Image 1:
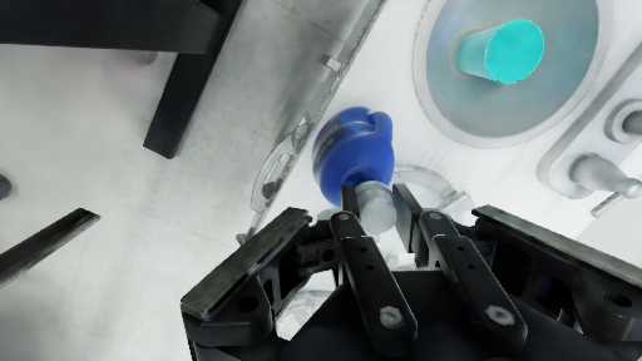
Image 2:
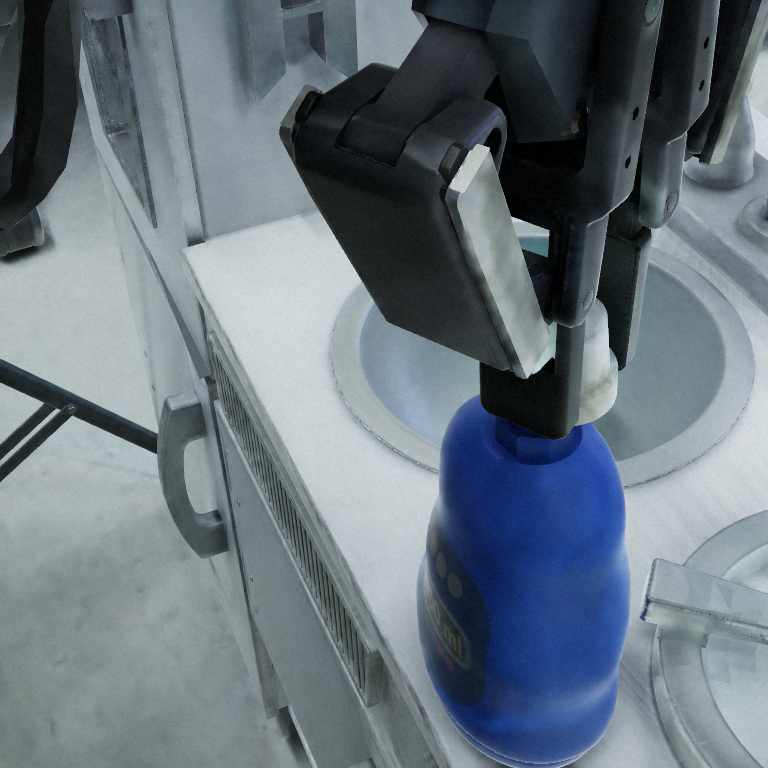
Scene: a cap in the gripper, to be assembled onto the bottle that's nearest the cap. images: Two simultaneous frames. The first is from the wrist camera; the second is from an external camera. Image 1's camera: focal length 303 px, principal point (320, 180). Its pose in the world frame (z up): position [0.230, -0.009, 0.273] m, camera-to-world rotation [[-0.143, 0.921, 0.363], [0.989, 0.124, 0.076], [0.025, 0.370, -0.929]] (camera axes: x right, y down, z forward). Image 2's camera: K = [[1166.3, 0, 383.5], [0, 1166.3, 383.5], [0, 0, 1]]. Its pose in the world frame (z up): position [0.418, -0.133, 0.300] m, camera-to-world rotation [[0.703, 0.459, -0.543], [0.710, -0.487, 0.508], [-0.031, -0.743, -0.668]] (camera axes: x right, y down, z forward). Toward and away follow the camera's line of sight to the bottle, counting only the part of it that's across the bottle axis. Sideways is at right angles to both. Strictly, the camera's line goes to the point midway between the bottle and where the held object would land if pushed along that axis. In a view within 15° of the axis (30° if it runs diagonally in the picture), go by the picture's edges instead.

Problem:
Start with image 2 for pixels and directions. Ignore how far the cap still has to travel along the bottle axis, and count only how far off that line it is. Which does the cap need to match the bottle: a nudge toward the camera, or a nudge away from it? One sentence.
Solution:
It needs a nudge toward the camera.
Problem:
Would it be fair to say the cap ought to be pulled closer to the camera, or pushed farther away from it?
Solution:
pulled
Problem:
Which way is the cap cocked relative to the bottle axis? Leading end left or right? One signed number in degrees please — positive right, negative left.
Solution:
3.9
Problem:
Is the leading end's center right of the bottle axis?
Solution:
yes
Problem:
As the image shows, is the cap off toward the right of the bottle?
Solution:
Yes
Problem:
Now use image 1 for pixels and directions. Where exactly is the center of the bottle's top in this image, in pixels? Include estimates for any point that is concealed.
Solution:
(361, 191)
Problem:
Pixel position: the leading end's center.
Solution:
(371, 200)
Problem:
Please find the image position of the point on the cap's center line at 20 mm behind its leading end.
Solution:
(377, 214)
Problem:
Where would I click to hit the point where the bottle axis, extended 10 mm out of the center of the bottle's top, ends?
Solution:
(364, 198)
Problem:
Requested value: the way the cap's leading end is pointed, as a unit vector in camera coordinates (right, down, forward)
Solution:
[0.00, -0.31, 0.95]
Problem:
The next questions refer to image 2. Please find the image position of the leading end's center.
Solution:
(563, 392)
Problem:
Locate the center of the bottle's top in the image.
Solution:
(536, 410)
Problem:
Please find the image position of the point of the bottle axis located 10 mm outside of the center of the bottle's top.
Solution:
(538, 378)
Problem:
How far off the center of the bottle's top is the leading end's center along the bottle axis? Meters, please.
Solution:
0.004 m
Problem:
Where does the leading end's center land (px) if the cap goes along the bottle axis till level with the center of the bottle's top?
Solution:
(561, 404)
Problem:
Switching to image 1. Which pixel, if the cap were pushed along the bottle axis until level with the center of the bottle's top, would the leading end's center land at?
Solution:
(370, 197)
